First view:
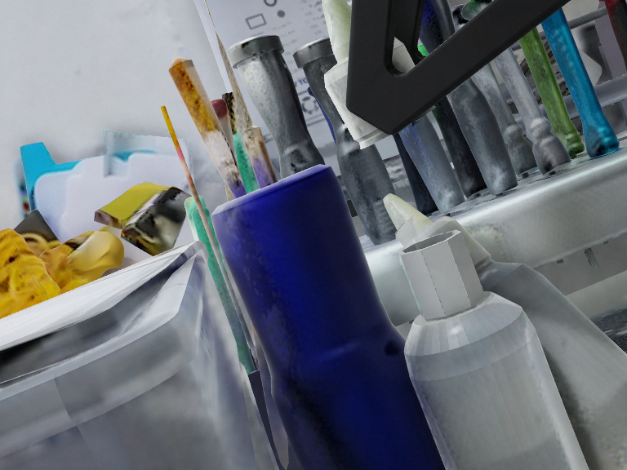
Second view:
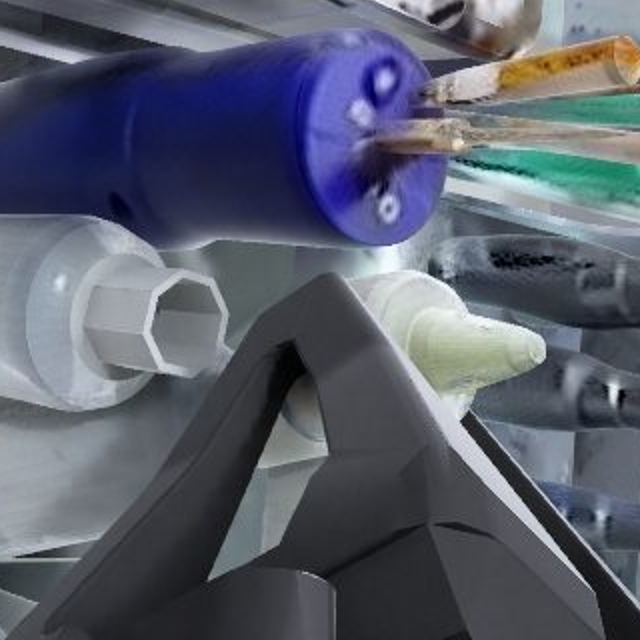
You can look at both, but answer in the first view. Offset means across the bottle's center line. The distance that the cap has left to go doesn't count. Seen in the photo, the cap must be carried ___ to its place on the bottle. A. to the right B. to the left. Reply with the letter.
B
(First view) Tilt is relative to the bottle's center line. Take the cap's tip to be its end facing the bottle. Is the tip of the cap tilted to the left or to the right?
The tip is tilted to the right.
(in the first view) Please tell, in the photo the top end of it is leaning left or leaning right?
left
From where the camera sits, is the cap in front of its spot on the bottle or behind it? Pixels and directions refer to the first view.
behind
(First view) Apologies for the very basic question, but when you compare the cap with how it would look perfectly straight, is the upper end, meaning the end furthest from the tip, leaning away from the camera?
No
